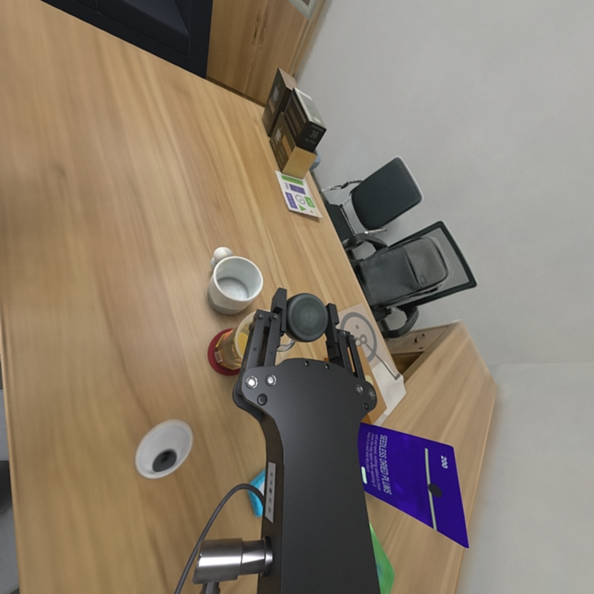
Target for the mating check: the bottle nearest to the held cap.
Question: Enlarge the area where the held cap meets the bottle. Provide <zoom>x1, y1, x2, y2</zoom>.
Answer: <zoom>230, 270, 330, 370</zoom>
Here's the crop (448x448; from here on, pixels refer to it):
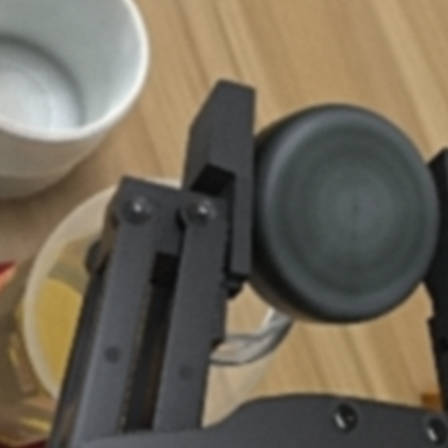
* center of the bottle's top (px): (243, 263)
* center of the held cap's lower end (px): (322, 215)
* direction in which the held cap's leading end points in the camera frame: [-0.44, 0.19, 0.88]
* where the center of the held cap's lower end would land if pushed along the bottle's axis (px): (236, 253)
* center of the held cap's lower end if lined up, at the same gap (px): (331, 227)

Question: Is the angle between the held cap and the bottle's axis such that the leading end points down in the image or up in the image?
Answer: up

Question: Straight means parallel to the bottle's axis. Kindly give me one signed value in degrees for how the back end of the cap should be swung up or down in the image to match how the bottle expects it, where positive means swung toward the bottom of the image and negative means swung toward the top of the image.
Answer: -6°

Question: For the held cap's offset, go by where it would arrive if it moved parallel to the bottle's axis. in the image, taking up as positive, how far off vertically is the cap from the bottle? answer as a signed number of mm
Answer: +2.9 mm

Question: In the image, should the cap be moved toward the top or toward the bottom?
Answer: Bottom

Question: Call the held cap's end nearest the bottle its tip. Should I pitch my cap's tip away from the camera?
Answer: No.

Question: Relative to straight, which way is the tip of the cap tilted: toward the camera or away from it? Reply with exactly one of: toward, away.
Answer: away
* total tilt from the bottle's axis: 10°
